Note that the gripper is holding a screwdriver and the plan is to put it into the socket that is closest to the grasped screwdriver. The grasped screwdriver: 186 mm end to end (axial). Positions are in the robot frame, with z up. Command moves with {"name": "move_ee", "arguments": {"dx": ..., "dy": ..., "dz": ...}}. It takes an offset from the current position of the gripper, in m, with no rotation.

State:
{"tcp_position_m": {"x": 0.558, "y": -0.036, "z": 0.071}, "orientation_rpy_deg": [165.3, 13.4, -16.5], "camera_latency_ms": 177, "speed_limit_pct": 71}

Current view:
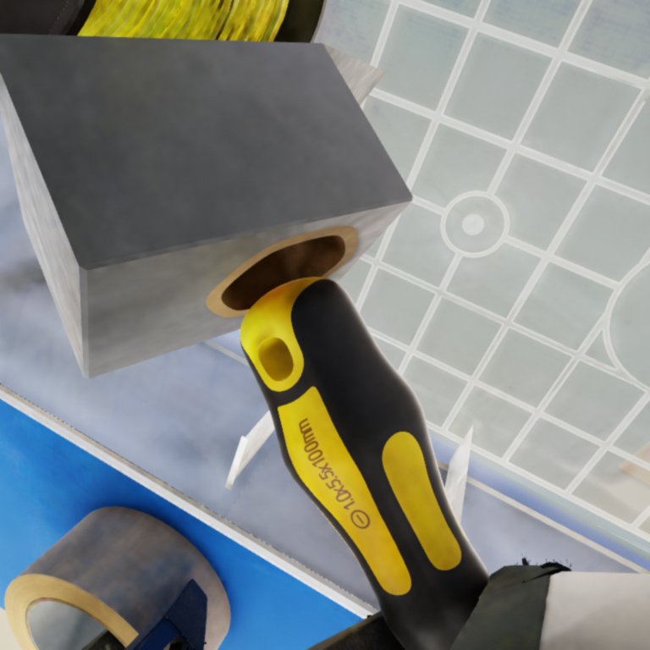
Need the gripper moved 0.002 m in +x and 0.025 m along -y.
{"name": "move_ee", "arguments": {"dx": 0.002, "dy": -0.025, "dz": 0.000}}
